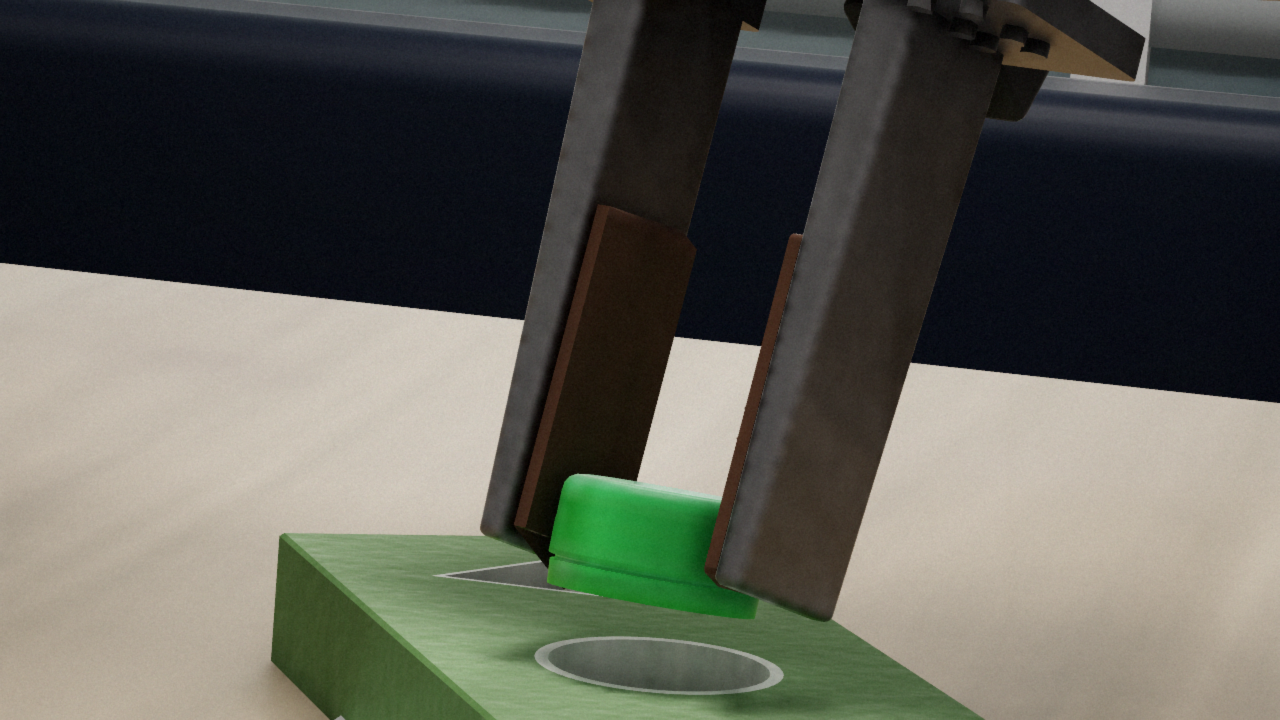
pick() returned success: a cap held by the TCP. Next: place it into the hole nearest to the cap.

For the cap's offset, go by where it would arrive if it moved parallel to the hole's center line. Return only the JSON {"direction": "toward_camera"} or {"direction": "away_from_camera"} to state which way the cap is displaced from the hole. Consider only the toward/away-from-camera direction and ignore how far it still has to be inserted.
{"direction": "toward_camera"}
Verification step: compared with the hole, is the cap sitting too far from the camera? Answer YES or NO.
NO
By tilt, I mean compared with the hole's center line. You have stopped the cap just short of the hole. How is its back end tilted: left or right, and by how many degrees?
Right, 5.4°
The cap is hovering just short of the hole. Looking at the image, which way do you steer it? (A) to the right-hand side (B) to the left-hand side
A
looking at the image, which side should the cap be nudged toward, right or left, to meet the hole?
right
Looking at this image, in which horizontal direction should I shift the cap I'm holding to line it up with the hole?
To the right.
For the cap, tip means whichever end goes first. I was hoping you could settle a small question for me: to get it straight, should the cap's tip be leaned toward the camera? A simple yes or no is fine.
No
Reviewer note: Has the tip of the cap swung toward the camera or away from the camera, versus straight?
The tip has swung 9.1° toward the camera.
